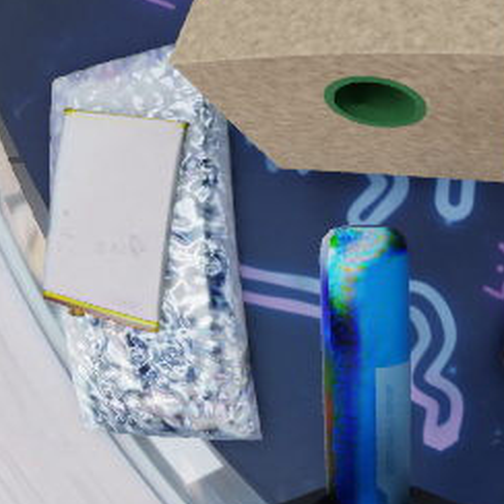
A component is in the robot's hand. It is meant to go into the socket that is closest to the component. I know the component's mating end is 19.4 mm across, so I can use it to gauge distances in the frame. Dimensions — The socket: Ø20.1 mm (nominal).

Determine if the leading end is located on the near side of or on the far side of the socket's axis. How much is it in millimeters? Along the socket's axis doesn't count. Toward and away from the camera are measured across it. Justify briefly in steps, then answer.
Leading end at x=364, y=225, socket at x=375, y=104
Gap along the axis ≈ 29.8 mm
Pushed straight in, it lands at x=383, y=105
Its miss has a component of 0.4 px to the near side
Scale that way ≈ 1.97 px/mm
Offset = 0.4 / 1.97 = 0.2 mm
So: near side, 0.2 mm
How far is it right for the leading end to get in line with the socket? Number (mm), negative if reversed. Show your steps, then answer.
Leading end at x=364, y=225, socket at x=375, y=104
Gap along the axis ≈ 29.8 mm
Pushed straight in, it lands at x=383, y=105
Its miss has a component of 8.9 px right
Scale that way ≈ 4.18 px/mm
Offset = 8.9 / 4.18 = 2.1 mm
So: -2.1
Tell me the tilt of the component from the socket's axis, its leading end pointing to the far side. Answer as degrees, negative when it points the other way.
-11
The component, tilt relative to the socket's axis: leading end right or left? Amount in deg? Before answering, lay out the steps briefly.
Leading end at x=364, y=225
50 mm back along its center line: x=366, y=442
If it were straight, that would be at x=325, y=453
The difference has a component of 41.1 px right
At about 4.58 px/mm, that's 41.1 / 4.58 = 9.0 mm
Its tail end leans asin(9.0 / 50) = 10° that way, so its leading end points left
So: left, 10 degrees
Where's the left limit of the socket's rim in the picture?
x=333, y=97
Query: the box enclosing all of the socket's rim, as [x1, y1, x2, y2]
[333, 81, 416, 123]
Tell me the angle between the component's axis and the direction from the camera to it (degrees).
87 degrees
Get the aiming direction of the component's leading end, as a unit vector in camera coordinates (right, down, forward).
[-0.01, -1.00, 0.09]
